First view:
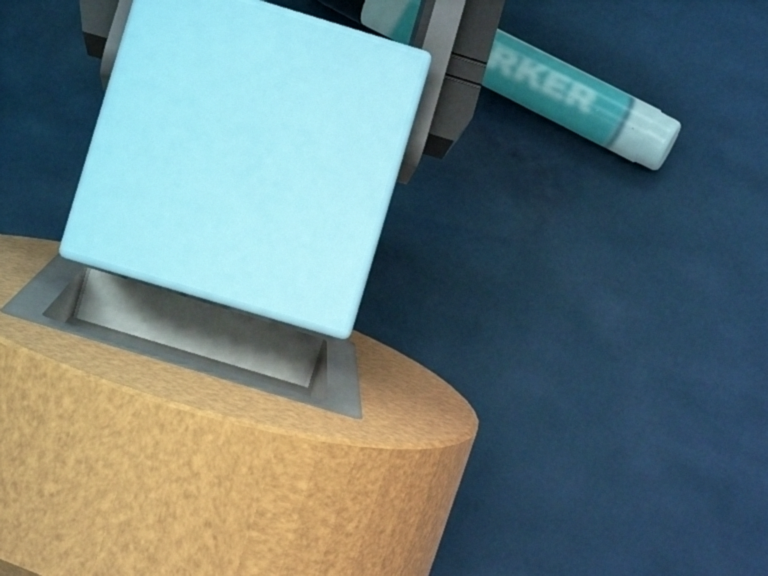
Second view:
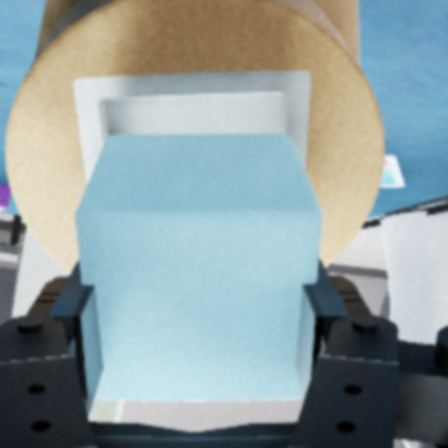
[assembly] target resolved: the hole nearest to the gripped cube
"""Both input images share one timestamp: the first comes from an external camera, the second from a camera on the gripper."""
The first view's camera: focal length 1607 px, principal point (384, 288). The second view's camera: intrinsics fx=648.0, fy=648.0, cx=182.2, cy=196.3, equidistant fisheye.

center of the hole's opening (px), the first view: (196, 328)
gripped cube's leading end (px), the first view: (209, 297)
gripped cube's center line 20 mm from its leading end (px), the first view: (241, 191)
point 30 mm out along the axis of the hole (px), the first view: (243, 175)
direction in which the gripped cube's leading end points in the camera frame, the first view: [-0.28, 0.96, -0.02]
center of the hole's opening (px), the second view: (195, 175)
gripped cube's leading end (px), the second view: (199, 217)
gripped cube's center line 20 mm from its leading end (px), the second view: (199, 250)
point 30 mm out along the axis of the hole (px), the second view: (196, 239)
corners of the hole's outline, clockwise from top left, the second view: (97, 98), (287, 91), (280, 242), (116, 247)
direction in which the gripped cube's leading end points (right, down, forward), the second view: [0.02, -0.40, 0.91]
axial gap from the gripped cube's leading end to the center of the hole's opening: 8.1 mm
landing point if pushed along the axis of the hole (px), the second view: (199, 200)
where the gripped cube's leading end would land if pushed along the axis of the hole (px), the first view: (196, 339)

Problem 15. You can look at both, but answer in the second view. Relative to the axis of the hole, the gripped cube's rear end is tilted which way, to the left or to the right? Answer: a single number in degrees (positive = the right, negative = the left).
-1

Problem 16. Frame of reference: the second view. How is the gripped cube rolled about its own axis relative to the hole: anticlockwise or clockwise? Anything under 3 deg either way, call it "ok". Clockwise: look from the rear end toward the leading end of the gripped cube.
ok

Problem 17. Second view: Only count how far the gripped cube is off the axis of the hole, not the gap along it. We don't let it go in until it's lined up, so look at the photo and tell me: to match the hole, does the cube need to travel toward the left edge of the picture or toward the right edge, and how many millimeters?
Toward the left edge, 0.8 mm

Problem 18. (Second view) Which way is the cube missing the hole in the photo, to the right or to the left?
It's missing it to the right.

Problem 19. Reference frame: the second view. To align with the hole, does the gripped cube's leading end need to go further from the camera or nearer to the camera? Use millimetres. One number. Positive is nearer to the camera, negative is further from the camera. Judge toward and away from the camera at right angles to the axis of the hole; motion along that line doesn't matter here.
8.9

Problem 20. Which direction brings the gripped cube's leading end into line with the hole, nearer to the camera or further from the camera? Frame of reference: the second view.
nearer

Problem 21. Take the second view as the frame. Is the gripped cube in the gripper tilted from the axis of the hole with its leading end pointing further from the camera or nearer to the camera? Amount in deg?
10 deg further
